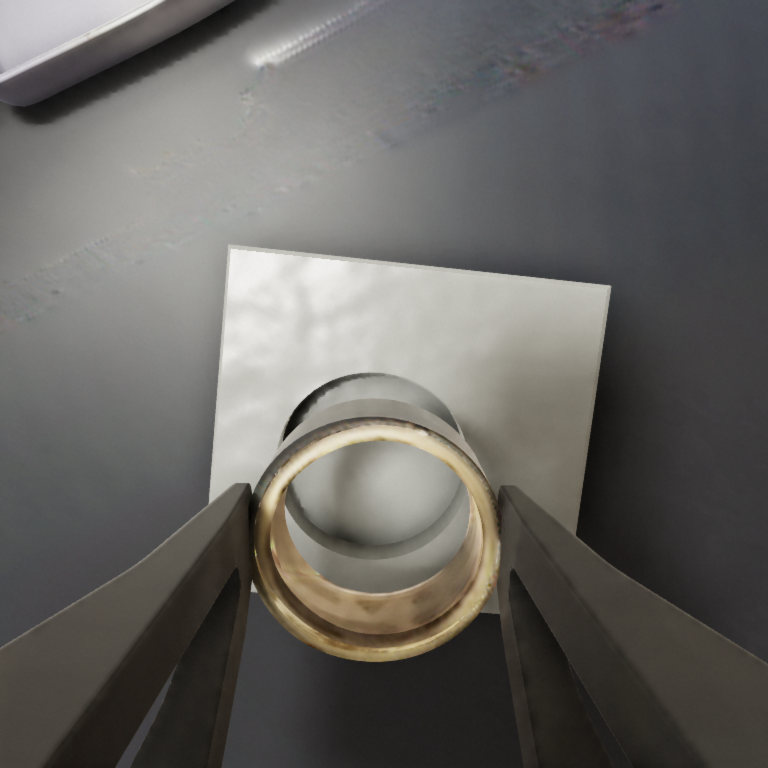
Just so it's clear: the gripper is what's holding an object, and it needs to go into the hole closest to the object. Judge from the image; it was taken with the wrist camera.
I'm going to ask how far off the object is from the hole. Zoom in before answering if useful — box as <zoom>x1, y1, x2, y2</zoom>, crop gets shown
<zoom>180, 220, 630, 670</zoom>
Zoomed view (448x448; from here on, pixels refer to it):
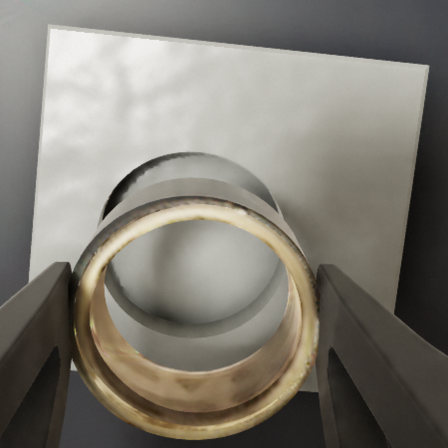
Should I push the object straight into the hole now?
Not yet. Tilt the object's rear end 2.6° toward the top of the picture, pivoting on its leading end. Shift the object 1 mm toward the top of the picture. Then guide it straight in.
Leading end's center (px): (195, 288)
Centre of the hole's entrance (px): (192, 246)
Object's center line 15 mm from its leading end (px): (195, 317)
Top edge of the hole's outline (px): (191, 150)
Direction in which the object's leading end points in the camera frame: [-0.01, -0.16, 0.99]
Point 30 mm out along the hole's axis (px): (193, 283)
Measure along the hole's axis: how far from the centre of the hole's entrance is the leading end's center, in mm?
Can't tell exactly from nearly end-on: about 21 to 38 mm. A look from the side would help.
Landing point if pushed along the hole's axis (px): (193, 249)
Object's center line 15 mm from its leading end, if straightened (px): (196, 314)
